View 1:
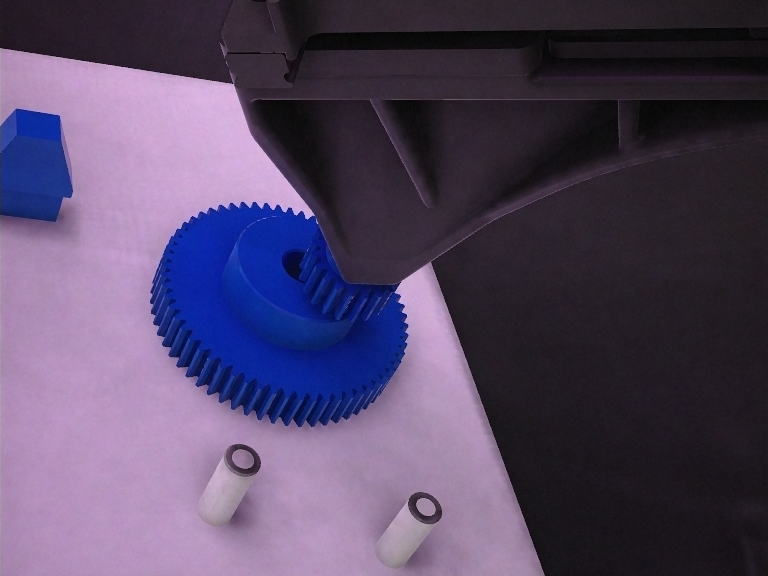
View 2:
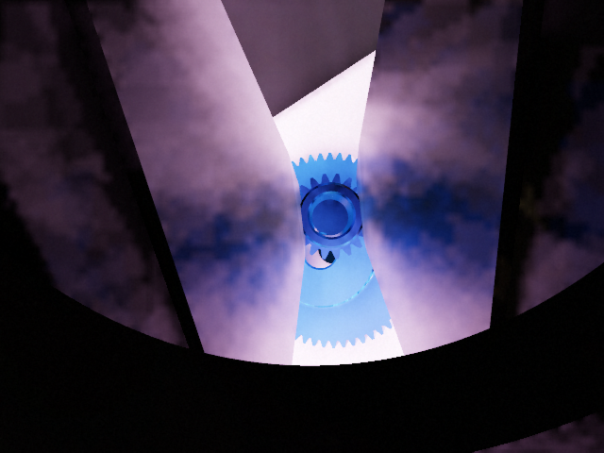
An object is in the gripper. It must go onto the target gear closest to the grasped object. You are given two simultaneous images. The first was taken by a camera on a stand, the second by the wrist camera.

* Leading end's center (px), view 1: [345, 280]
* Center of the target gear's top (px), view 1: [304, 266]
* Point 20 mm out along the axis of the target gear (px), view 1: [335, 206]
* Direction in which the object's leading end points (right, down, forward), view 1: [-0.32, 0.52, 0.80]
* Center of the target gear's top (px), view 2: [319, 251]
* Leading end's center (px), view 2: [330, 217]
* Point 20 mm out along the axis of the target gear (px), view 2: [302, 254]
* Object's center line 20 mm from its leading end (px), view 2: [331, 215]
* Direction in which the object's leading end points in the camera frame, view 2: [0.05, 0.00, 1.00]
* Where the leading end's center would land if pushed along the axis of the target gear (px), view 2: [333, 218]
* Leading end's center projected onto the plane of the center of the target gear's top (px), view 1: [337, 295]
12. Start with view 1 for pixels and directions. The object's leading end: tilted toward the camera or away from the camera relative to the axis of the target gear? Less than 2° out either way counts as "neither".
Away
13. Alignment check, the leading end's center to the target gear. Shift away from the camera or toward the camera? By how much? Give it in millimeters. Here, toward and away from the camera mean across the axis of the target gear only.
Away, 3.4 mm
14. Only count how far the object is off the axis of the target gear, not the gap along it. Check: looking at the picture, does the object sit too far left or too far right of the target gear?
Too far right
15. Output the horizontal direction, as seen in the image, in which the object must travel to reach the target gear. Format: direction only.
left
